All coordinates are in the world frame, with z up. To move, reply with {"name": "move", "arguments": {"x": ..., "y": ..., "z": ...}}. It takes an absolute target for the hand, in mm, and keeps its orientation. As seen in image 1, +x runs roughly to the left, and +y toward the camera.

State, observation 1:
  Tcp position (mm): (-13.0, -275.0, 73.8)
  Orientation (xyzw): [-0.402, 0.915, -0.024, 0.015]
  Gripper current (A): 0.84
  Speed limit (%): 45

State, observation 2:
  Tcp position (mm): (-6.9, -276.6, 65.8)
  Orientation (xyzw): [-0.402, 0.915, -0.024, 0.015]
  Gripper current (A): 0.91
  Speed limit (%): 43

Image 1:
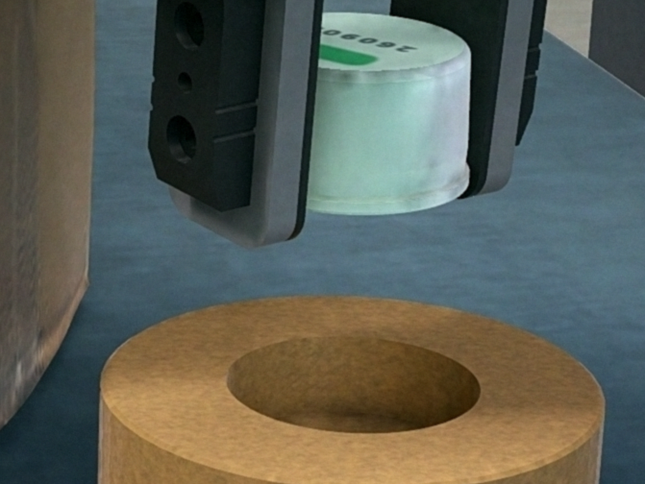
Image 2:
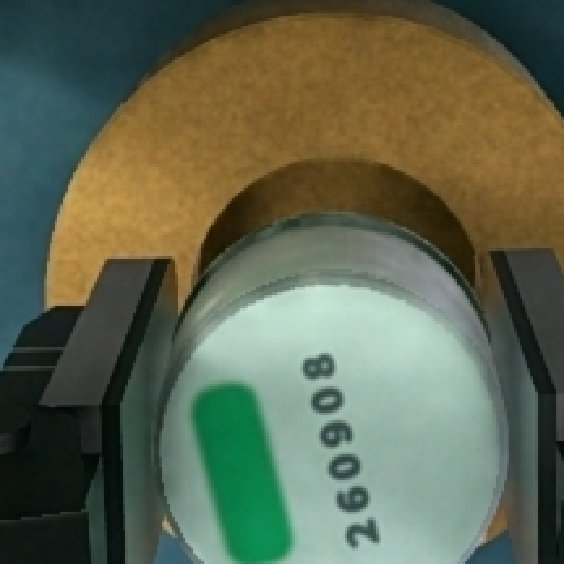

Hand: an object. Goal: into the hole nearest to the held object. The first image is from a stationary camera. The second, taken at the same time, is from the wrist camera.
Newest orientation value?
[-0.402, 0.915, -0.024, 0.015]
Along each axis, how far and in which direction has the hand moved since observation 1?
(6.1, -1.6, -8.0)
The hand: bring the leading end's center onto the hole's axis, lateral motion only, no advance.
{"name": "move", "arguments": {"x": -9.2, "y": -274.8, "z": 65.8}}
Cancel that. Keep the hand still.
{"name": "move", "arguments": {"x": -6.9, "y": -276.6, "z": 65.8}}
